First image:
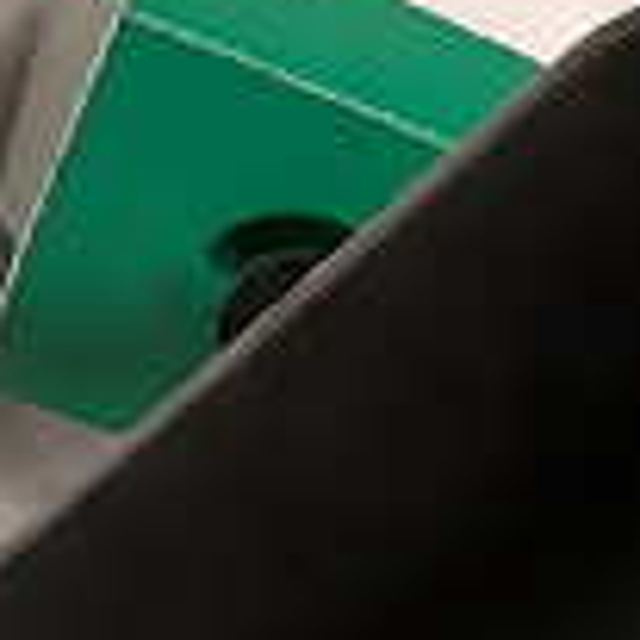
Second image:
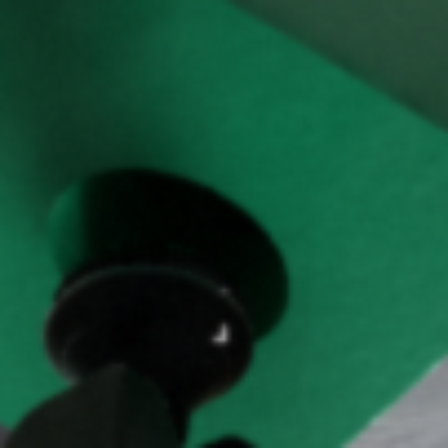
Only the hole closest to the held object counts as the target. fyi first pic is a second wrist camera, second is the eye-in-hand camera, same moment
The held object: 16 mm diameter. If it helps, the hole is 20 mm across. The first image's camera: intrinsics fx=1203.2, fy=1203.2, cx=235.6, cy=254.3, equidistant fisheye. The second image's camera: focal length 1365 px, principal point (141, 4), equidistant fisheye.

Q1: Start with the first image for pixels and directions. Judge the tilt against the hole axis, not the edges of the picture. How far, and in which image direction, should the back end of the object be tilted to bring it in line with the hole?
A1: 4.6° to the left
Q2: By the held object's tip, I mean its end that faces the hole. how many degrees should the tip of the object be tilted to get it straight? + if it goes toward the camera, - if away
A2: +15.2°
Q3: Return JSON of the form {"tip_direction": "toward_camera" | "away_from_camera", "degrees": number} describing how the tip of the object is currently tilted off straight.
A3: {"tip_direction": "away_from_camera", "degrees": 15.2}
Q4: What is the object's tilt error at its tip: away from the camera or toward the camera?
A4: The tip is off by 15.2° away from the camera.
